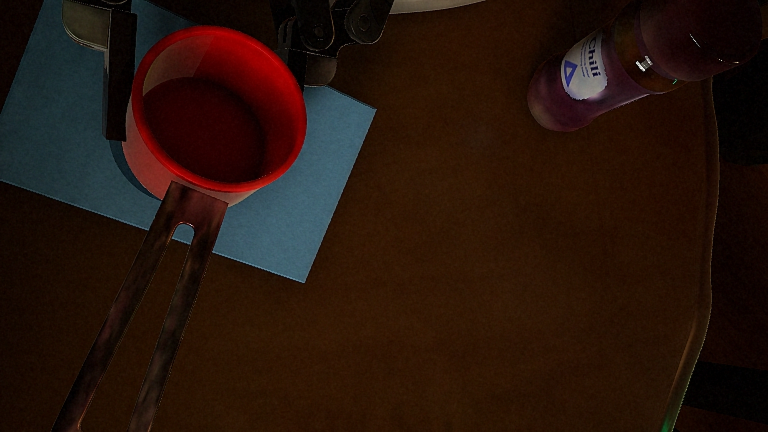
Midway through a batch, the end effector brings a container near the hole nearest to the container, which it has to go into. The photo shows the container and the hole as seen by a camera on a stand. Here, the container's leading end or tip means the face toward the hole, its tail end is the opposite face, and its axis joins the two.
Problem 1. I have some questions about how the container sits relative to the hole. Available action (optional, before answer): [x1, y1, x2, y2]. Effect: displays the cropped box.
[120, 0, 400, 280]
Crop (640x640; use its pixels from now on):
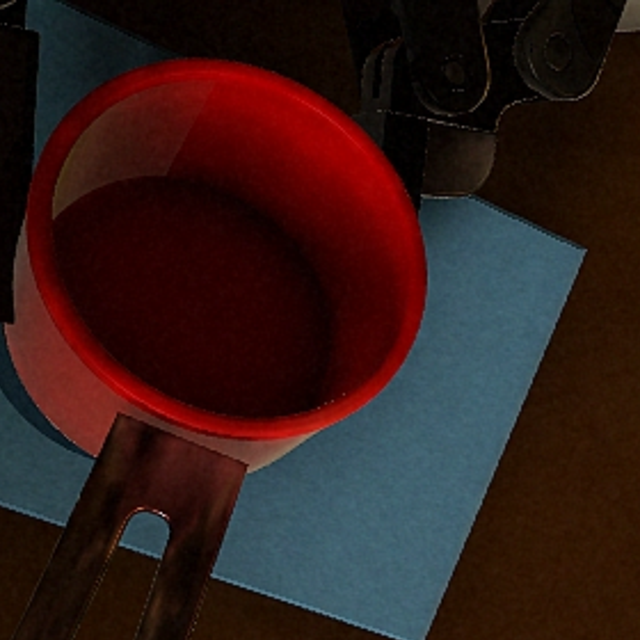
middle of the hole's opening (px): (147, 314)
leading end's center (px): (182, 325)
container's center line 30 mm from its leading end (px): (233, 260)
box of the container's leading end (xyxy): [1, 171, 338, 484]
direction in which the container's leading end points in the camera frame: [-0.52, 0.17, 0.84]
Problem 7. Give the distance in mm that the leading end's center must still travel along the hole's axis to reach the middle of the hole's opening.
Hard to tell from nearly end-on: about 12 to 35 mm. A look from the side would help.
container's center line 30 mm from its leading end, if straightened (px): (169, 331)
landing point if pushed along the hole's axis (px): (191, 320)
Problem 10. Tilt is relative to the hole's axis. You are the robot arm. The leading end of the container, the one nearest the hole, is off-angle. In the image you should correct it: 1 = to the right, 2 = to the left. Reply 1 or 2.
1
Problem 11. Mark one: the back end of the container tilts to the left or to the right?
right
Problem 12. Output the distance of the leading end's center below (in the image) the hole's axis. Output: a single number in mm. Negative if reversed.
1
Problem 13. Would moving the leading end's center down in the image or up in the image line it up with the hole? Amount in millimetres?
up, 1 mm
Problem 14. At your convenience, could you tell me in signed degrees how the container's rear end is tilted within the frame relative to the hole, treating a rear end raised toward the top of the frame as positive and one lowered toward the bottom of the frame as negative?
+18°
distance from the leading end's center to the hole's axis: 7 mm
